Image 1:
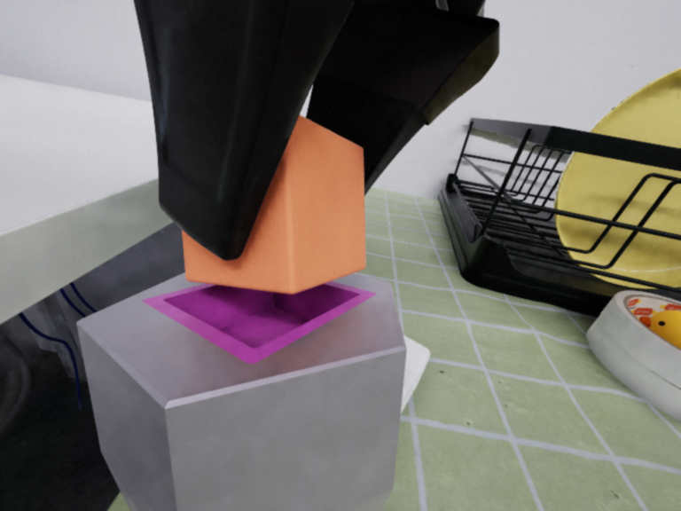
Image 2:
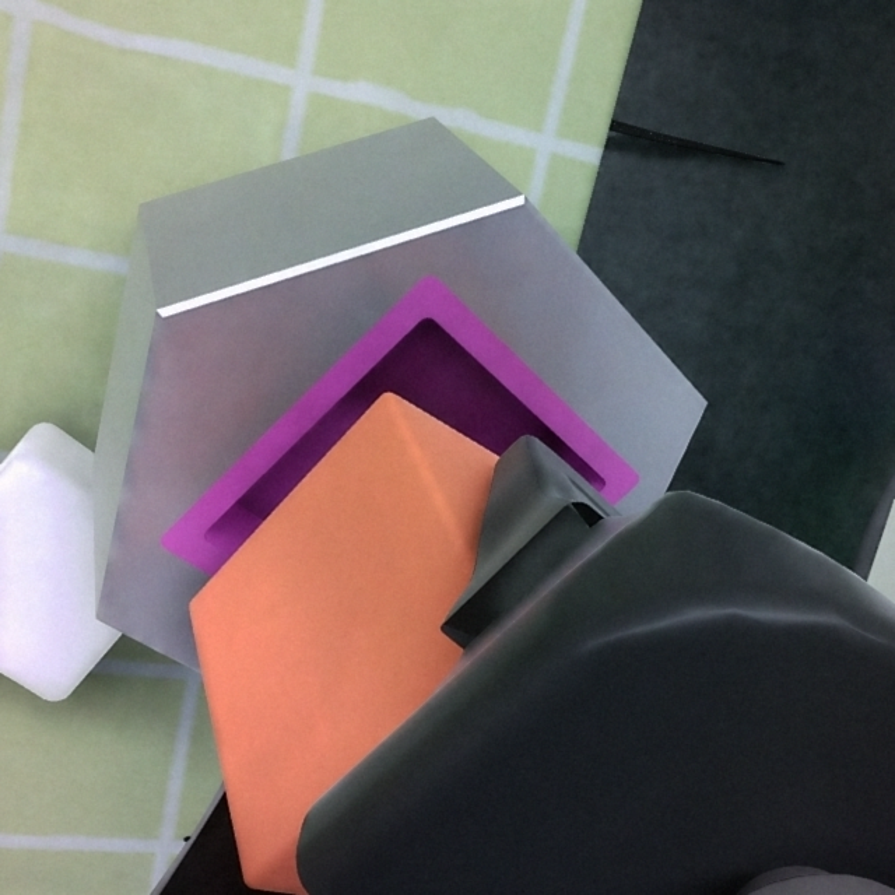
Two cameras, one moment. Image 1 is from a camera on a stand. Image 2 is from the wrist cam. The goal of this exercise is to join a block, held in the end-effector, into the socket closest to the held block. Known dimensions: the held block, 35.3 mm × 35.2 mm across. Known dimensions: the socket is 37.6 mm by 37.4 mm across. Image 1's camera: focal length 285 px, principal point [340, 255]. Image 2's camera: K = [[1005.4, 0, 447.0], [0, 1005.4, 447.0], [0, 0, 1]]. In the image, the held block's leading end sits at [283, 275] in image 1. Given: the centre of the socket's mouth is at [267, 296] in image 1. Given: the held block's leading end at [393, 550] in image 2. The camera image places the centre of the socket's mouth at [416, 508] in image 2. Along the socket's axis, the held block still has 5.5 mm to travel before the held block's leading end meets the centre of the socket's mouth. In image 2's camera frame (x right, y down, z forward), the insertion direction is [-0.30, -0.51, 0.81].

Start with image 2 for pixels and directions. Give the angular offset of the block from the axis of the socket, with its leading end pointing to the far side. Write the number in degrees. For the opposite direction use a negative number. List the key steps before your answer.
If it were straight, the block would be seen about 40° from end-on
It's seen about 48° from end-on
Its back end leans 48 - 40 = 8° to the far side, so its leading end points to the near side
Answer: -8
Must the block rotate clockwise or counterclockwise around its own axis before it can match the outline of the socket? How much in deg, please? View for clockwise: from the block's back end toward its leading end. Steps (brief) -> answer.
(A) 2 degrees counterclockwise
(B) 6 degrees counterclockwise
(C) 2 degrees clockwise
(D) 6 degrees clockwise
Across its leading end, its midline runs from [301, 643] to [493, 449]
Matched to the socket, that would run from [290, 639] to [503, 456]
So it's rolled about 6° counterclockwise
Answer: D
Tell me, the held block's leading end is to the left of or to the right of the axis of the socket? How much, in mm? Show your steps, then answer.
Leading end at [393, 550], socket at [416, 508]
Gap along the axis ≈ 5.5 mm
Pushed straight in, it lands at [382, 524]
Its miss has a component of 37.9 px left
Scale that way ≈ 8.05 px/mm
Offset = 37.9 / 8.05 = 4.7 mm
Answer: 4.7 mm left
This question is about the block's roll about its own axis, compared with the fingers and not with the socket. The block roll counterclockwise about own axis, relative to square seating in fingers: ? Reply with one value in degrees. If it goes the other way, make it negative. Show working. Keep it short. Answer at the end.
Across its leading end, its midline runs from [301, 643] to [493, 449]
Square in the fingers, that would run from [300, 643] to [493, 450]
So it's rolled about 0°
Answer: 0
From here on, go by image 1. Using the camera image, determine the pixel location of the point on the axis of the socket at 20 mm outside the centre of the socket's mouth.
[265, 223]
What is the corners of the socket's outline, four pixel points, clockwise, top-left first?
[161, 299], [273, 269], [361, 294], [255, 349]
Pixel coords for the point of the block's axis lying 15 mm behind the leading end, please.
[280, 221]
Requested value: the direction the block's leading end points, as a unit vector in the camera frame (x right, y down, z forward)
[0.02, 0.99, 0.11]
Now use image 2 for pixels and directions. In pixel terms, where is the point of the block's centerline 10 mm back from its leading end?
[418, 611]
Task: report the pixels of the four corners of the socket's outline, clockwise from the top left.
[199, 537], [427, 313], [609, 483], [408, 665]
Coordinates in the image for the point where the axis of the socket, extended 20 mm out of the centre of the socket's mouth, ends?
[466, 612]
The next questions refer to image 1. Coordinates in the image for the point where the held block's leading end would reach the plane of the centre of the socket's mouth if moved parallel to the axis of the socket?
[283, 294]
